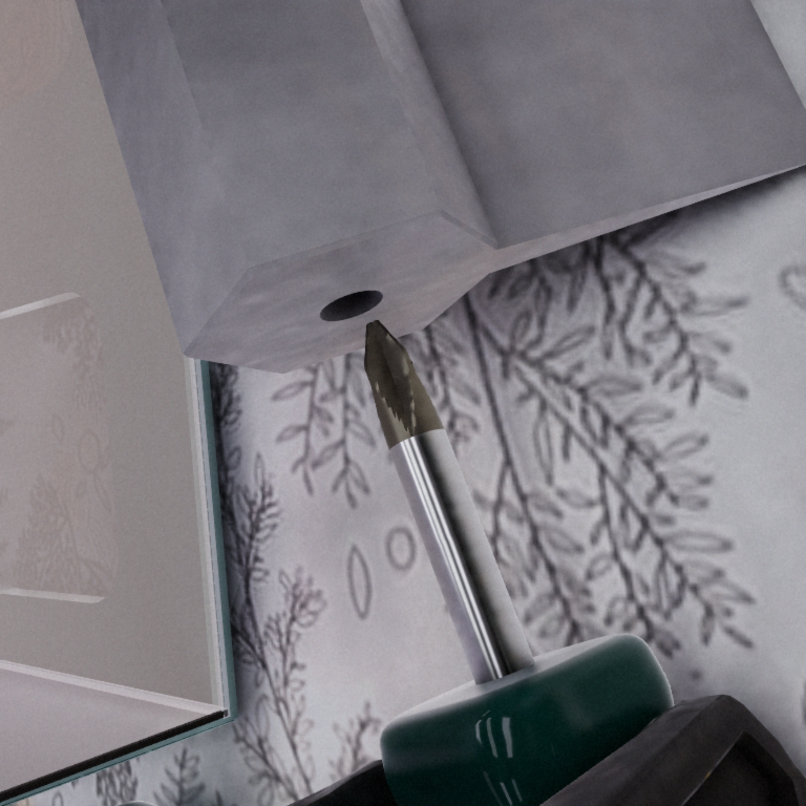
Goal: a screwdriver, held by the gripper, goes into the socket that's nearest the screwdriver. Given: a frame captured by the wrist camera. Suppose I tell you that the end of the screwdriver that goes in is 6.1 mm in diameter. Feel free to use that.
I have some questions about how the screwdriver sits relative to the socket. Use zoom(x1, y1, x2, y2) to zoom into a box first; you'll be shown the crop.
zoom(250, 260, 630, 640)
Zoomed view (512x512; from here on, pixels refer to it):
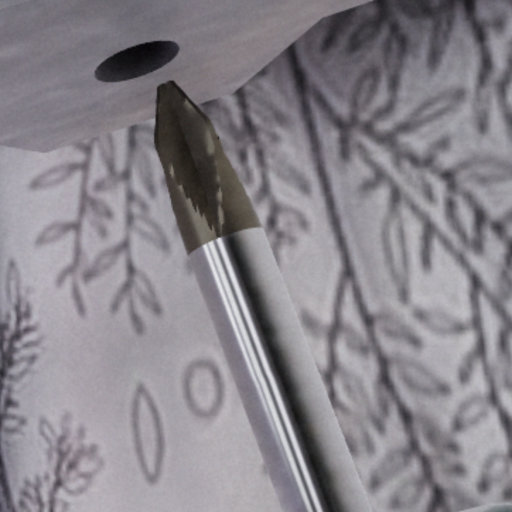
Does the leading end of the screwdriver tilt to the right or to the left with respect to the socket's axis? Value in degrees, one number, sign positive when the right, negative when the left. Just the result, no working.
-1.0
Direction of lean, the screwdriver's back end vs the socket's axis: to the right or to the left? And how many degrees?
1.0° right
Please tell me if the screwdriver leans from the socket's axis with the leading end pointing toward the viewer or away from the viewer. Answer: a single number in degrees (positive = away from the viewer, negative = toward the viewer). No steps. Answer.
-0.9
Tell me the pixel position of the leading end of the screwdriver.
(165, 84)
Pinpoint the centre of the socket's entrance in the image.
(136, 61)
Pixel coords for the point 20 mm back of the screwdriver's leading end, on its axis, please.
(257, 326)
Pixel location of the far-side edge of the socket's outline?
(142, 75)
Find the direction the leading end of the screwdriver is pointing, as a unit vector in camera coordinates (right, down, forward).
[-0.35, -0.91, 0.22]
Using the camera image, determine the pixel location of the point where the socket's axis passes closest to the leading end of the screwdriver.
(148, 94)
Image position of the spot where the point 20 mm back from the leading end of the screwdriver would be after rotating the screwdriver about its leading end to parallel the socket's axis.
(252, 327)
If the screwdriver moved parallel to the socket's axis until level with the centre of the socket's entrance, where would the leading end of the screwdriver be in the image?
(154, 52)
